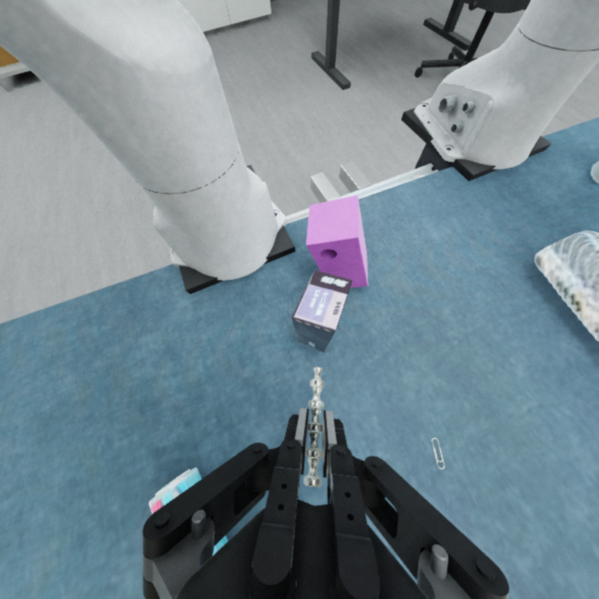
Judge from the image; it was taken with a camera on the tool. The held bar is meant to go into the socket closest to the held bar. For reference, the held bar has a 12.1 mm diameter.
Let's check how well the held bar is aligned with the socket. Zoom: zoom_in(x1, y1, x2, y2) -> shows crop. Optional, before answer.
zoom_in(210, 190, 450, 430)
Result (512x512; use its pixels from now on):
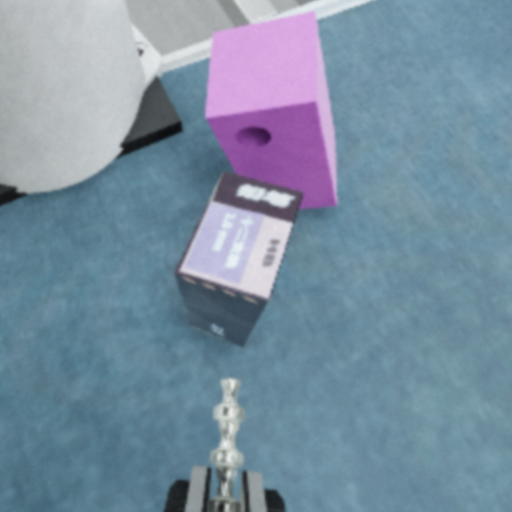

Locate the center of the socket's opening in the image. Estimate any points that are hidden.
(253, 137)

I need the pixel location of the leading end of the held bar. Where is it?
(230, 378)

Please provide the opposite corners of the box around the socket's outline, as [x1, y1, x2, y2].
[235, 126, 271, 147]

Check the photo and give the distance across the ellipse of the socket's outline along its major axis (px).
36 px

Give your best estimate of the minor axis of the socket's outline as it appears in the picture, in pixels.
20 px

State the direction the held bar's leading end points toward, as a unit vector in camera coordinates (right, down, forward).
[0.09, -0.85, 0.52]

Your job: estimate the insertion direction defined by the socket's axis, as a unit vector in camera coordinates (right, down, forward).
[0.08, -0.92, 0.38]

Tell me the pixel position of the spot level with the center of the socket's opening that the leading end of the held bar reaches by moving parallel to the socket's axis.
(243, 130)

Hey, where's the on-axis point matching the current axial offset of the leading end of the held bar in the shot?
(243, 381)

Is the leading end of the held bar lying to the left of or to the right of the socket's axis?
left

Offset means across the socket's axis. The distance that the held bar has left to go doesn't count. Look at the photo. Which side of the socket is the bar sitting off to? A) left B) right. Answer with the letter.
A

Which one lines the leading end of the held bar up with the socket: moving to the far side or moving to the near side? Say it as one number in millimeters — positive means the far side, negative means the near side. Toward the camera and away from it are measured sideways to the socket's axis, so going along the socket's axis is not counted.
5

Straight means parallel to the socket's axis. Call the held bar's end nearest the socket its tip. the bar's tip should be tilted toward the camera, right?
yes

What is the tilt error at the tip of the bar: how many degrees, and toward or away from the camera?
9.1° away from the camera
